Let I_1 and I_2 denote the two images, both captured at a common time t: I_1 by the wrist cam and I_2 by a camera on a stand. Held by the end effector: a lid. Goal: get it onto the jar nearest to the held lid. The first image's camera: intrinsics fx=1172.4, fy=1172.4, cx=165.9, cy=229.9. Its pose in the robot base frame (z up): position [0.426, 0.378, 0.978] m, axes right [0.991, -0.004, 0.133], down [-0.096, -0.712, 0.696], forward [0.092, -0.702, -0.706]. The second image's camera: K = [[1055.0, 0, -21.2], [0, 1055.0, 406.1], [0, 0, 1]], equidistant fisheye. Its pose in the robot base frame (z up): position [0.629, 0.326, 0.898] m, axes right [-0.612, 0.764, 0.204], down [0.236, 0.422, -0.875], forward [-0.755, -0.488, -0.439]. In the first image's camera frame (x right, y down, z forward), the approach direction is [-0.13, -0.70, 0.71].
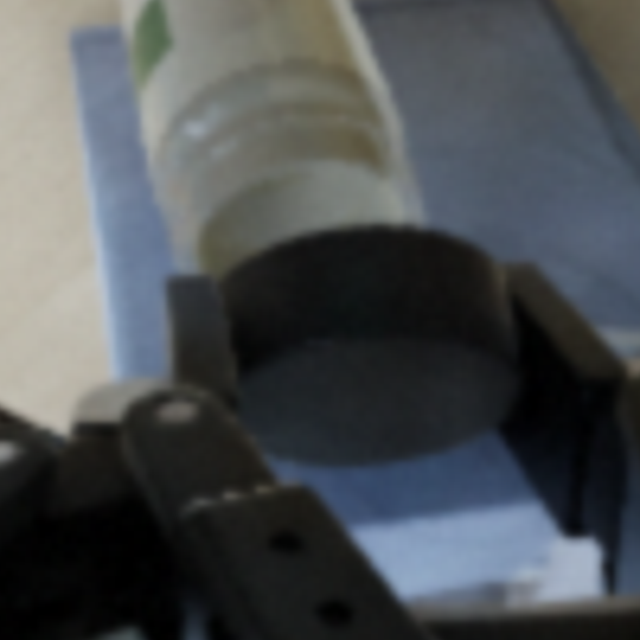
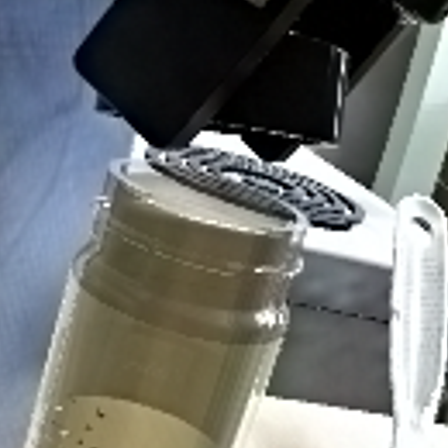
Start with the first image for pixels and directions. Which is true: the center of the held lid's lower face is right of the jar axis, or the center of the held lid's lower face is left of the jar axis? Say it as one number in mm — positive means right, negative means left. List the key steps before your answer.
Leading end at (353, 306), jar at (303, 251)
Gap along the axis ≈ 11.6 mm
Pushed straight on, it lands at (334, 247)
Its miss has a component of 30.8 px right
Scale that way ≈ 6.87 px/mm
Offset = 30.8 / 6.87 = 4.5 mm
Answer: 4.5

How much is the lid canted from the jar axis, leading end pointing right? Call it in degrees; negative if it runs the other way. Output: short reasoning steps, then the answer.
Leading end at (353, 306)
10 mm back along its center line: (362, 370)
If it were straight, that would be at (372, 361)
The difference has a component of 12.1 px left
At about 7.5 px/mm, that's 12.1 / 7.5 = 1.6 mm
Its tail end leans asin(1.6 / 10) = 9° that way, so its leading end points right
Answer: 9

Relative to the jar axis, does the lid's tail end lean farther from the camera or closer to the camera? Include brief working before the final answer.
Leading end at (353, 306)
10 mm back along its center line: (362, 370)
If it were straight, that would be at (372, 361)
The difference has a component of 7.1 px farther from the camera
At about 4.45 px/mm, that's 7.1 / 4.45 = 1.6 mm
Its tail end leans asin(1.6 / 10) = 9° that way, so its leading end points closer to the camera
Answer: farther
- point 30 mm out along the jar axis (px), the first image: (353, 417)
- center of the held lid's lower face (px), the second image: (217, 129)
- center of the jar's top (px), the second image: (209, 191)
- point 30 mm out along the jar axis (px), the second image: (255, 25)
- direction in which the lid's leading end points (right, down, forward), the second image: [-0.11, 0.96, 0.25]
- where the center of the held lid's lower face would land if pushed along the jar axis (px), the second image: (199, 193)
